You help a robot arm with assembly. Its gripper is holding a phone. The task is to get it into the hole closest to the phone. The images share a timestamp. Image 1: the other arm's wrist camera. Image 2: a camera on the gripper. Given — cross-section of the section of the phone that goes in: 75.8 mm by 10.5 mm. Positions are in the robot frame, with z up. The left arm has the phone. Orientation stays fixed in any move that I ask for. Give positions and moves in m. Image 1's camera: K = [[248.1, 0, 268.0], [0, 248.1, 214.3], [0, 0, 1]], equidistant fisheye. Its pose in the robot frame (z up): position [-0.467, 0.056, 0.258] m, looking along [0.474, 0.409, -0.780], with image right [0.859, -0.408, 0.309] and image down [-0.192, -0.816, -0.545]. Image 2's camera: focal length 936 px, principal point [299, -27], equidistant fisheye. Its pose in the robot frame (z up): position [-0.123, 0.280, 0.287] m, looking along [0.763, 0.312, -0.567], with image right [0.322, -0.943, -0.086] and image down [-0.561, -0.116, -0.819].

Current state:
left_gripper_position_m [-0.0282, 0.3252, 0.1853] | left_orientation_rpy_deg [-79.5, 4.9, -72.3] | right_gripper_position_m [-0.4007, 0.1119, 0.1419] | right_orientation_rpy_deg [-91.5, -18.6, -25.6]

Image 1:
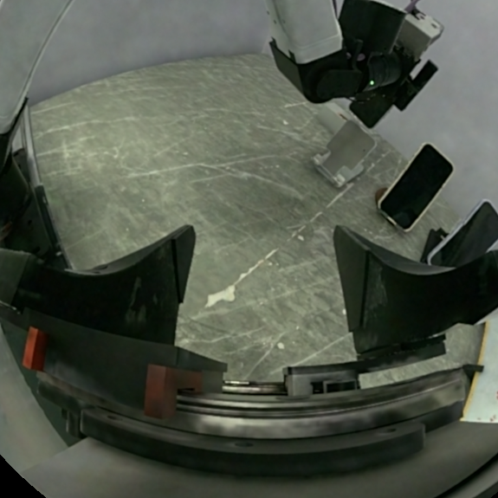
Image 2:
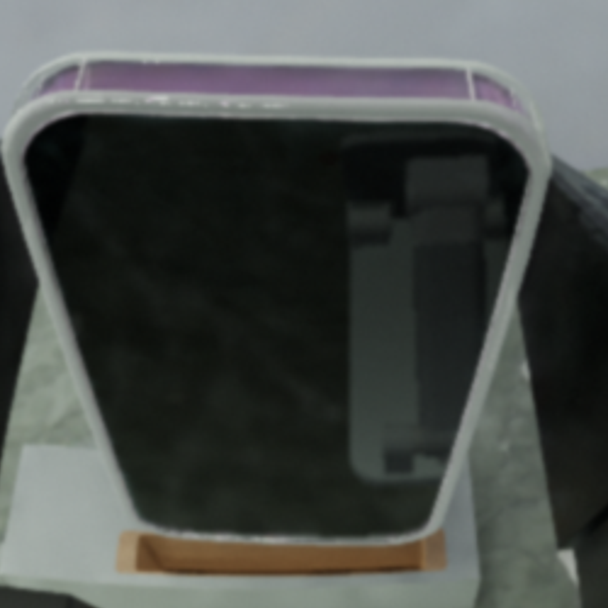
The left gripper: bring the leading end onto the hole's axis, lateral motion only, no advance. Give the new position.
[-0.0311, 0.3272, 0.1853]
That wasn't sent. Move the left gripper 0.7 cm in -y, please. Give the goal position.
[-0.0282, 0.3182, 0.1853]
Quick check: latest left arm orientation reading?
[-79.5, 4.9, -72.3]
